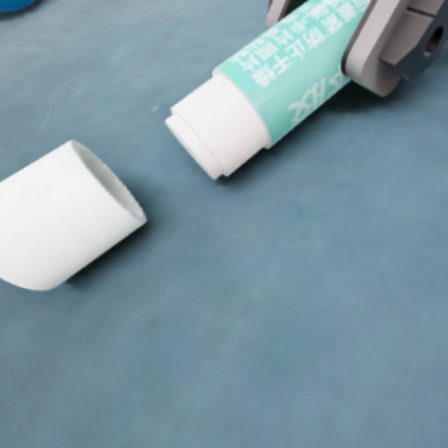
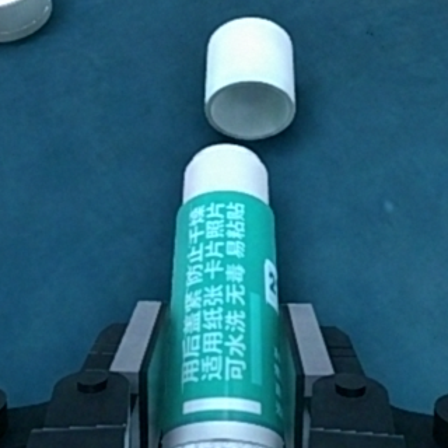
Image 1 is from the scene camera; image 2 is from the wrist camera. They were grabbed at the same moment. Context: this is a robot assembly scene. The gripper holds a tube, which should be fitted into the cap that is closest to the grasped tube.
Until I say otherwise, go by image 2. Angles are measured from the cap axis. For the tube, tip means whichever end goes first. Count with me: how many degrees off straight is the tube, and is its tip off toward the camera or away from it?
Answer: 4.2 degrees, away from the camera.
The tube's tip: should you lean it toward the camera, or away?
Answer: toward
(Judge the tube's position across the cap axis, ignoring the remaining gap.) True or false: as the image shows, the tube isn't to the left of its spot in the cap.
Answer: False
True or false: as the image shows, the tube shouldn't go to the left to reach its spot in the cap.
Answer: True
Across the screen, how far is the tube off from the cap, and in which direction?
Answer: 6 mm to the left
